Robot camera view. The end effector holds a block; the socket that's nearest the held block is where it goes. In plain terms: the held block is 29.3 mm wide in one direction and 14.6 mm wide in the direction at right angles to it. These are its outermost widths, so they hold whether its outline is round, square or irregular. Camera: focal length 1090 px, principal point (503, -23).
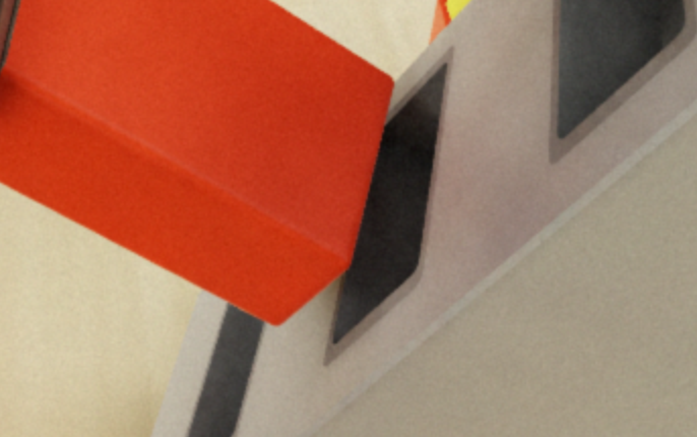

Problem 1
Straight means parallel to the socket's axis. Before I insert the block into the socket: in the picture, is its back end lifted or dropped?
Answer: Lifted
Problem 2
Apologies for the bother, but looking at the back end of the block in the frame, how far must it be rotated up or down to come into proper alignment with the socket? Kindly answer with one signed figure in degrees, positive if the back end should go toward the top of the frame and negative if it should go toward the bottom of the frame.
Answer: -3.0°
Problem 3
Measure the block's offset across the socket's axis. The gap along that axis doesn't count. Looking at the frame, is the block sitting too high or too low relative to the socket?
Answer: Too low
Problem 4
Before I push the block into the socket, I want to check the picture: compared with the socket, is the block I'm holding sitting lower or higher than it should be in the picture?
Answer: lower
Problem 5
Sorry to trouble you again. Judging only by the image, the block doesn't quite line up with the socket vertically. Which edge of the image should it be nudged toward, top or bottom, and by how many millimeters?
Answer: Top, 2.9 mm
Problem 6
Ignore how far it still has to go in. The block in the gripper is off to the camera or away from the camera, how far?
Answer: Away from the camera, 3.0 mm.
